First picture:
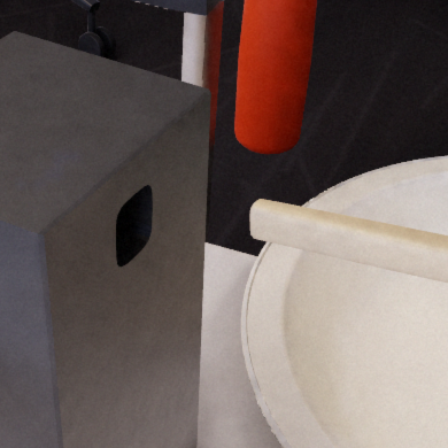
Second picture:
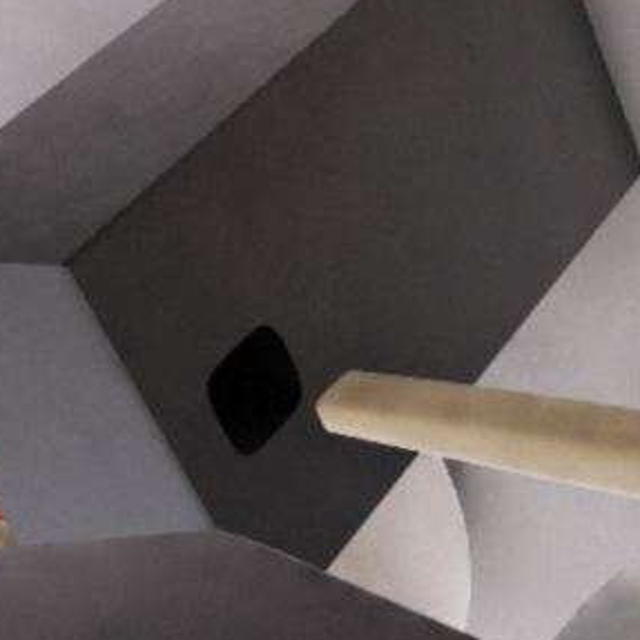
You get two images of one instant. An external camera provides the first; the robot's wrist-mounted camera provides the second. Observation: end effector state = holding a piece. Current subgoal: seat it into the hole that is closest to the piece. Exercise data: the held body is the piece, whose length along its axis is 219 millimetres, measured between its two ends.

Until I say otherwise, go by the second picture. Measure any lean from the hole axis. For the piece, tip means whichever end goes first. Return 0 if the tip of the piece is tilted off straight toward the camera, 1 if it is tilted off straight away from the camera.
1
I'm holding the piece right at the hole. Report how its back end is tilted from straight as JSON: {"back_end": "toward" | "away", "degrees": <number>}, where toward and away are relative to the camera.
{"back_end": "toward", "degrees": 5.7}
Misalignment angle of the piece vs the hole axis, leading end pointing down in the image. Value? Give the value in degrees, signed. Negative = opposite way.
-2.5
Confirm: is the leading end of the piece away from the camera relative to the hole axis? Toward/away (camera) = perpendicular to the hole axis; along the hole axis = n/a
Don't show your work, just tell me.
No
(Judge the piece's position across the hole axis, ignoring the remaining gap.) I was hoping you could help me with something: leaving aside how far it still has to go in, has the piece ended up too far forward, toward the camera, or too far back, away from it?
forward
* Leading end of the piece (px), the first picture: (254, 218)
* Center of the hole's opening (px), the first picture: (134, 226)
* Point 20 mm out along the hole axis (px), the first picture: (261, 271)
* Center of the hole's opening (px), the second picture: (256, 390)
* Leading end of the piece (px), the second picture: (338, 400)
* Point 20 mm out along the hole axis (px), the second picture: (422, 407)
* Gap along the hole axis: 16 mm
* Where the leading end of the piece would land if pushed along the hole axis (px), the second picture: (204, 386)
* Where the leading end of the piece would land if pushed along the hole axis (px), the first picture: (150, 182)
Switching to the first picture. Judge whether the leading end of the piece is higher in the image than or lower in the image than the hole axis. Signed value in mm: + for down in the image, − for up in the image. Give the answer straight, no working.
-6
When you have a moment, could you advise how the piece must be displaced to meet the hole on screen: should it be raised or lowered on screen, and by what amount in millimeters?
Lowered, 6 mm
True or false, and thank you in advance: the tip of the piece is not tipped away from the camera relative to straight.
False
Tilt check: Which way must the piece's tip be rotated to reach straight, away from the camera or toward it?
The tip must be rotated 1.9° toward the camera.
